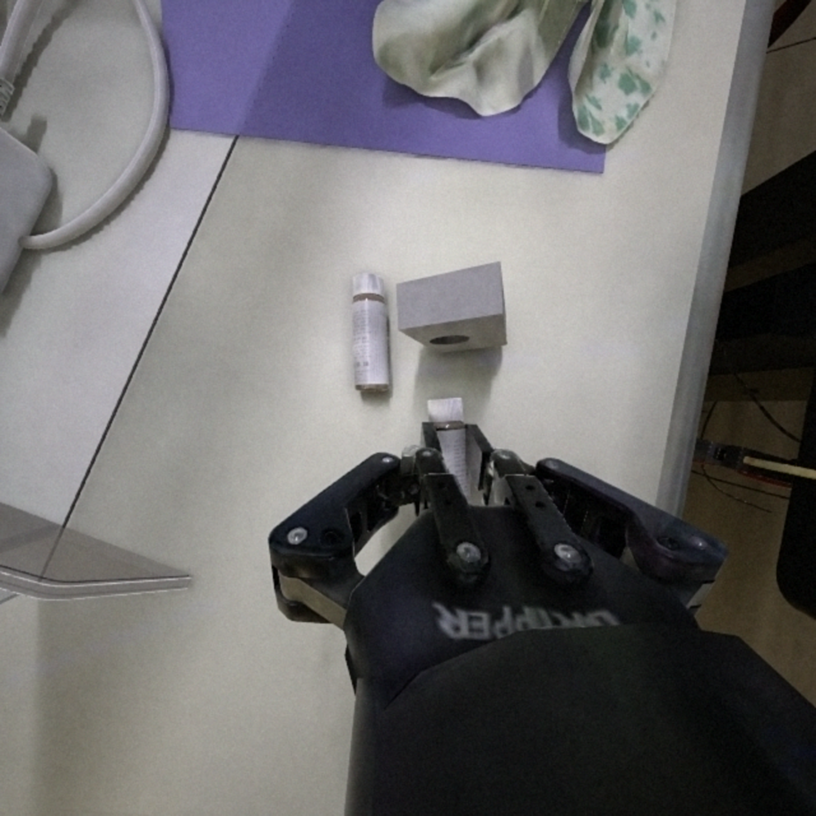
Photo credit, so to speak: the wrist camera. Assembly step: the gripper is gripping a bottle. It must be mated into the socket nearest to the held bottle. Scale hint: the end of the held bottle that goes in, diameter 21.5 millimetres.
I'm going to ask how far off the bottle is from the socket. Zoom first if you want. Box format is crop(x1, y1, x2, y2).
crop(330, 310, 520, 500)
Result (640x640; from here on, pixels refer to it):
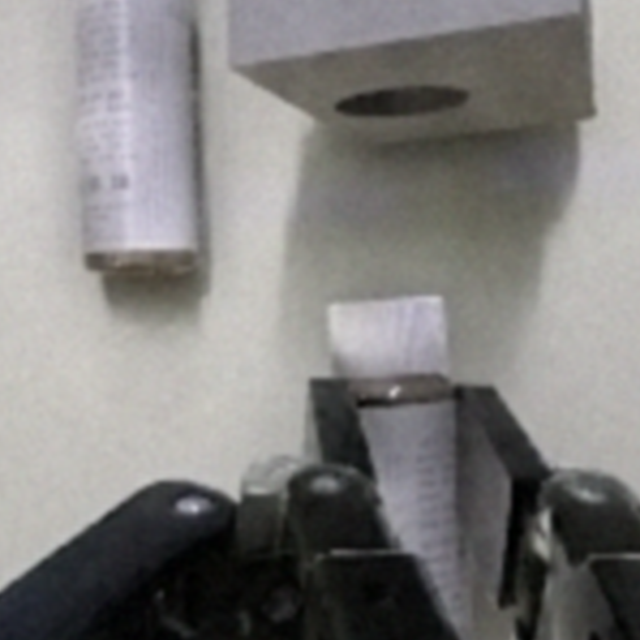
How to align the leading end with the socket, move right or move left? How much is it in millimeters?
4.8 mm right
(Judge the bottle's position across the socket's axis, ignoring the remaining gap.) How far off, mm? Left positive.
4.8 mm
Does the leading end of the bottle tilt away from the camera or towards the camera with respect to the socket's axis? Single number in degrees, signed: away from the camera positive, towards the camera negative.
+1
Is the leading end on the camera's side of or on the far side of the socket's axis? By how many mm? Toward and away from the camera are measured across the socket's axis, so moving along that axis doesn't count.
Unclear from this view: somewhere between 0.0 mm and 16.0 mm to the far side. A closer look or another angle would help.
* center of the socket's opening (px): (401, 102)
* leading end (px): (384, 301)
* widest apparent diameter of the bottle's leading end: 115 px
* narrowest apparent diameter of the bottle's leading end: 4 px
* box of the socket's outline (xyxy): [334, 86, 470, 117]
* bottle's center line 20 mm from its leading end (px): (392, 409)
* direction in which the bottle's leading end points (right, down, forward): [-0.07, -1.00, 0.01]
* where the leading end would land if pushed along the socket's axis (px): (375, 113)
